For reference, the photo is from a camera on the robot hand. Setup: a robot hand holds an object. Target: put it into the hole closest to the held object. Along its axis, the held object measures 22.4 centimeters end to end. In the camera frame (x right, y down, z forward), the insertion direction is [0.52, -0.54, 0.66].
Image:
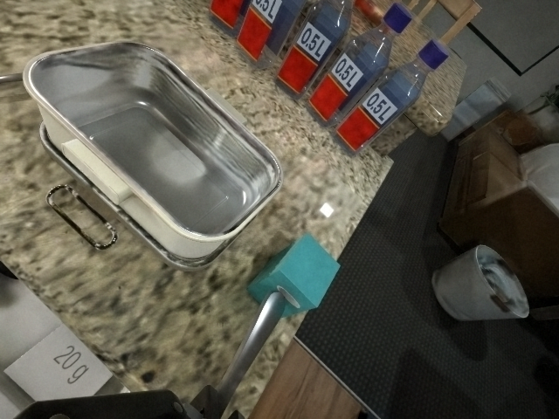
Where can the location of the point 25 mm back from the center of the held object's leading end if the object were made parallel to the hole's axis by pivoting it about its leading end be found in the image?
[263, 317]
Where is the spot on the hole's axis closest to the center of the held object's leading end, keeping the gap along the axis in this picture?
[287, 298]
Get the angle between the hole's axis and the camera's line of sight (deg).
62°
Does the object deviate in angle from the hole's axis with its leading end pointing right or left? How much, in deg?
left, 4°
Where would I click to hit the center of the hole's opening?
[288, 296]
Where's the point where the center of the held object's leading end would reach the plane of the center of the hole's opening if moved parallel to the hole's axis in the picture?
[281, 292]
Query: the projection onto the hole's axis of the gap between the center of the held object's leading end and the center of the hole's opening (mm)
1.2 mm
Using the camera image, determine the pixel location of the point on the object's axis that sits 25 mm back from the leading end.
[267, 315]
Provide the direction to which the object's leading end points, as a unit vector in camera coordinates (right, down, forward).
[0.40, -0.41, 0.82]
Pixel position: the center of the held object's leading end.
[280, 293]
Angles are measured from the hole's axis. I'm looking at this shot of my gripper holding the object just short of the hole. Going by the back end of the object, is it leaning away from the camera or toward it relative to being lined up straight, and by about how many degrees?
Toward the camera, 13°
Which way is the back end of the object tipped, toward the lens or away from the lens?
Toward the lens
